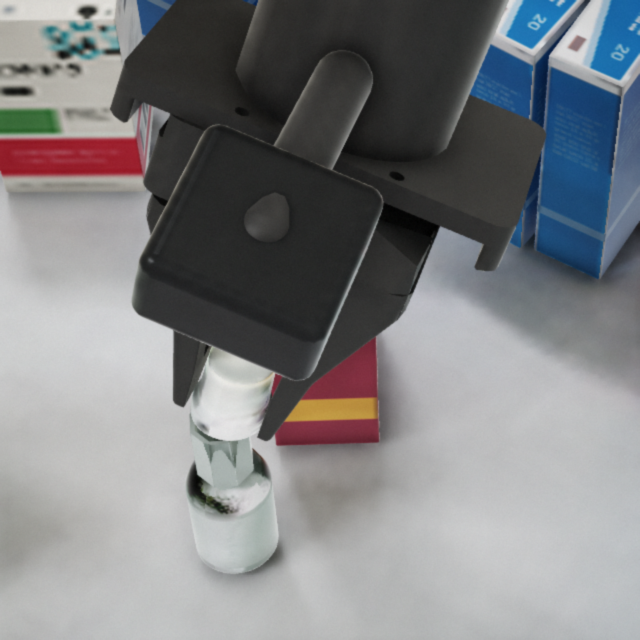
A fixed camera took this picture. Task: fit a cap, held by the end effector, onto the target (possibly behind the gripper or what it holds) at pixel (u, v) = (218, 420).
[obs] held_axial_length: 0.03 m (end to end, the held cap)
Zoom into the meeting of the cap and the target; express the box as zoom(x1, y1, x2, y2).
zoom(170, 320, 320, 470)
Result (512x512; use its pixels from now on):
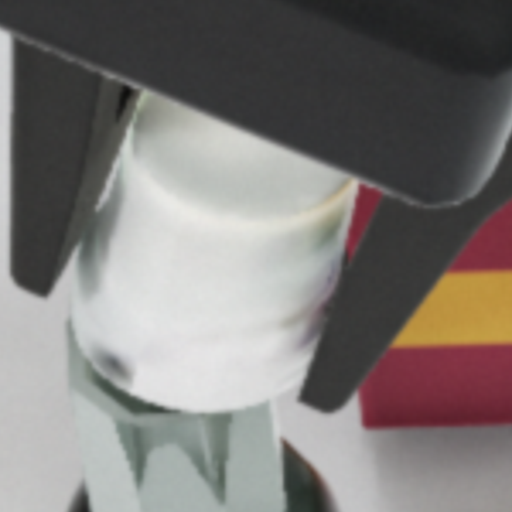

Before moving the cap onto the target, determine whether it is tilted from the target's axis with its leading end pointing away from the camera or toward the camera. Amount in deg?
5.5° away

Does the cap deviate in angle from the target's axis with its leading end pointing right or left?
Left

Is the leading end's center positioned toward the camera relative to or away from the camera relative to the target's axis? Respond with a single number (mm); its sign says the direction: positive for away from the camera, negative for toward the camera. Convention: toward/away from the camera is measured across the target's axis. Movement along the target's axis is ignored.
-1

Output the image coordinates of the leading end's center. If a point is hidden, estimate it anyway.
[203, 307]

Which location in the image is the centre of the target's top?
[166, 343]

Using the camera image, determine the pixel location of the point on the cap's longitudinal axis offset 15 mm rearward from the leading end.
[227, 219]

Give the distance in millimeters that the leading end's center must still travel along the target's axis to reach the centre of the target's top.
6 mm

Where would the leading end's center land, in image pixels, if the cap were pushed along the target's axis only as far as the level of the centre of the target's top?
[208, 344]
